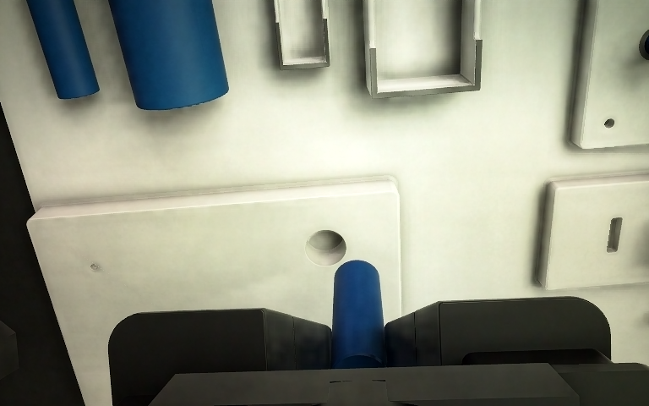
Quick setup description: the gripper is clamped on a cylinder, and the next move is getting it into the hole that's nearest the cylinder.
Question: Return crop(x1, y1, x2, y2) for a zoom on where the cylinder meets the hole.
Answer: crop(150, 156, 400, 406)
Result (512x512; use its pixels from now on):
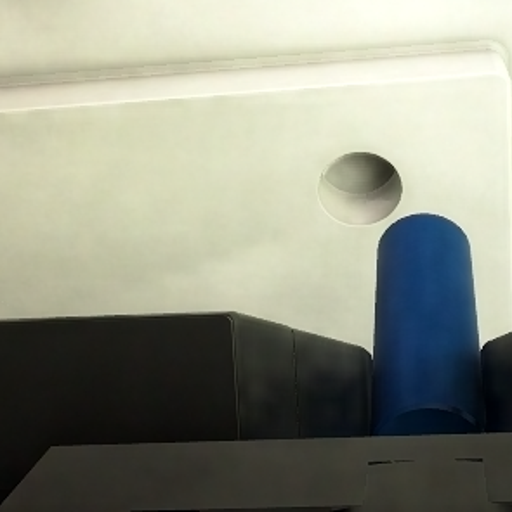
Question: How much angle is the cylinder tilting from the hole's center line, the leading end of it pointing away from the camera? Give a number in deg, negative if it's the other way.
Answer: -1
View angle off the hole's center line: 29°
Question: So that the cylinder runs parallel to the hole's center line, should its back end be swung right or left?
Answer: Right
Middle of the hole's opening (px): x=359, y=190
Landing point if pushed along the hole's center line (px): x=410, y=162
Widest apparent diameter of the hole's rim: 83 px
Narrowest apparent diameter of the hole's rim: 73 px
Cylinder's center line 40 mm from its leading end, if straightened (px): x=446, y=402
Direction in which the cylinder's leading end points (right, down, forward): [0.04, -0.43, 0.90]
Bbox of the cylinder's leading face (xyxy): [377, 211, 470, 290]
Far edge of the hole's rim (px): x=363, y=226
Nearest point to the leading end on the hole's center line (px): x=365, y=282
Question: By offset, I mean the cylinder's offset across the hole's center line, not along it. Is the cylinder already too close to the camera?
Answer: Yes
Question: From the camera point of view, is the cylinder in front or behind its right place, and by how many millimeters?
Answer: In front, 5.0 mm
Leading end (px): x=423, y=251
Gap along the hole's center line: 33.4 mm
